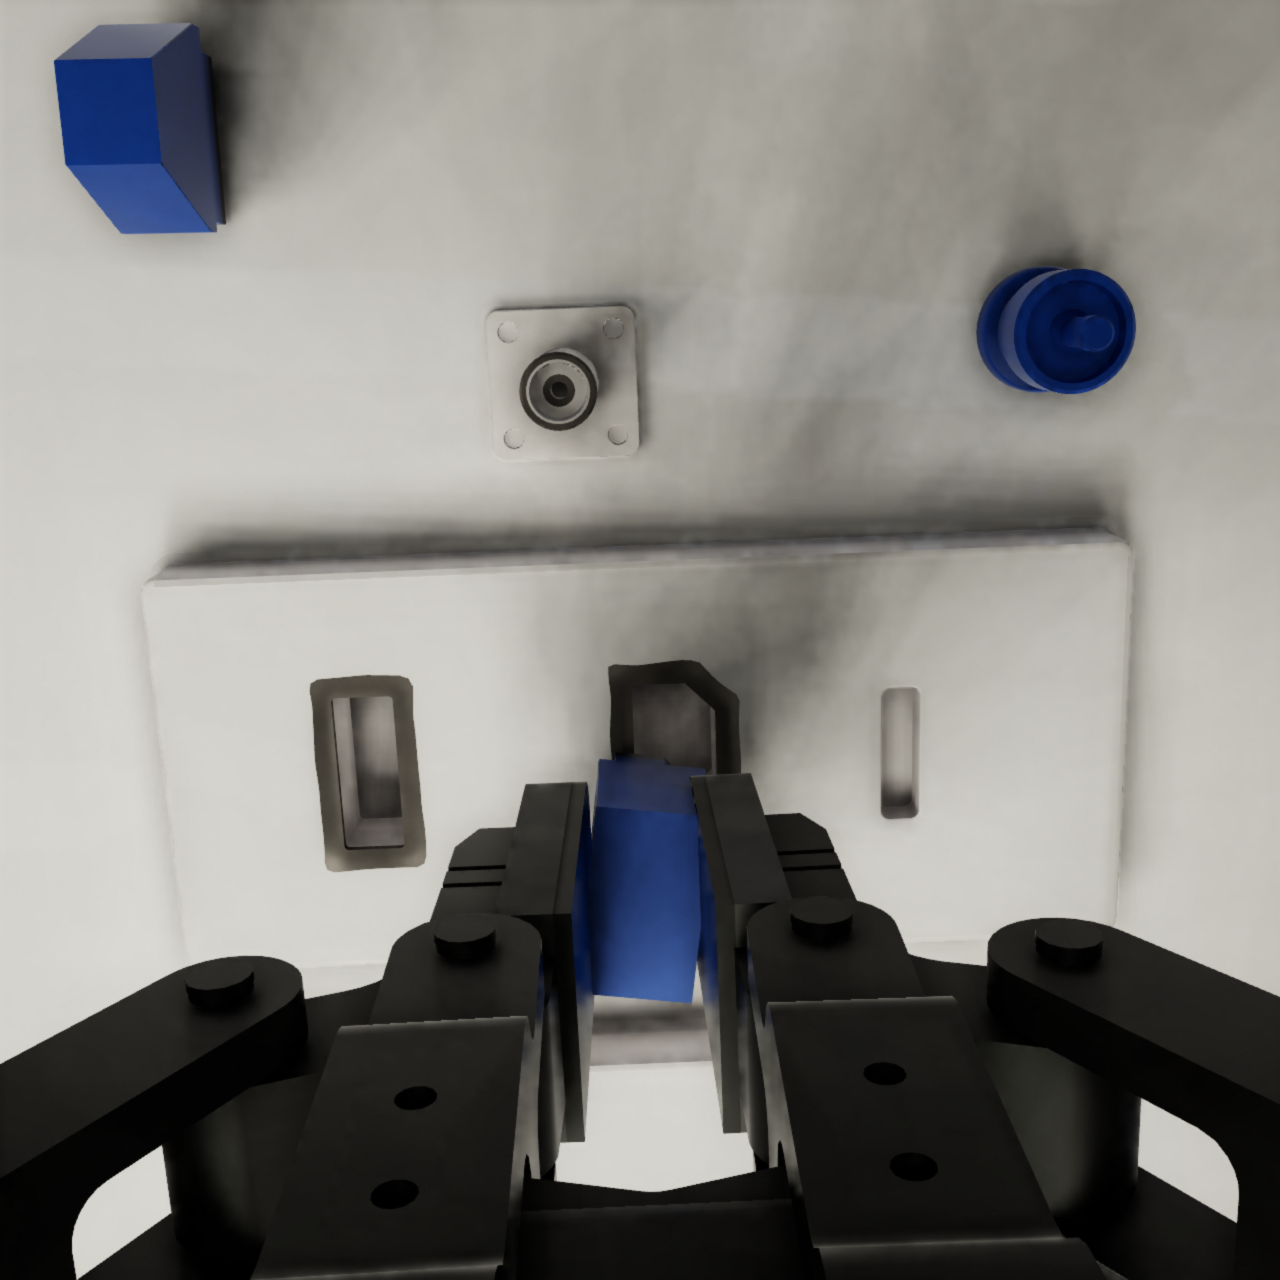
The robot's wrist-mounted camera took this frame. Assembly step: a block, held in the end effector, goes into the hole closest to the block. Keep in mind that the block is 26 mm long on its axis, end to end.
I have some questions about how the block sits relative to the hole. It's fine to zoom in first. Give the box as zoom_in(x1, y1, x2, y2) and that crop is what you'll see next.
zoom_in(410, 580, 870, 1040)
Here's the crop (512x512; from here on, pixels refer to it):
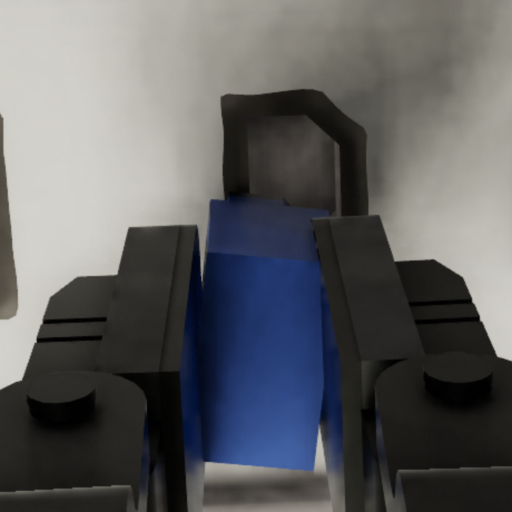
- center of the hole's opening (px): [295, 198]
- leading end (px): [257, 266]
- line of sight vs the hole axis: 19°
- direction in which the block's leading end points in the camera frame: [-0.01, -0.22, 0.98]
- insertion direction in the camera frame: [-0.02, -0.23, 0.97]
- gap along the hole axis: 0.7 mm
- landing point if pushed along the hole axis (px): [257, 263]
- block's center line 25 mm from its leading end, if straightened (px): [262, 362]
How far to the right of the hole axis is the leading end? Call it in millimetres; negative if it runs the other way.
-4.7
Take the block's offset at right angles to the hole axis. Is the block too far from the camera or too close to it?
Too far from the camera, by 7.1 mm.
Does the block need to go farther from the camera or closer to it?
Closer to the camera, by 7.1 mm.
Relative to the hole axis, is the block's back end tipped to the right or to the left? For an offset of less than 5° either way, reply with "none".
none
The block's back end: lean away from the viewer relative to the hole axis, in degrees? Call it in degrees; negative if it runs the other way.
-1
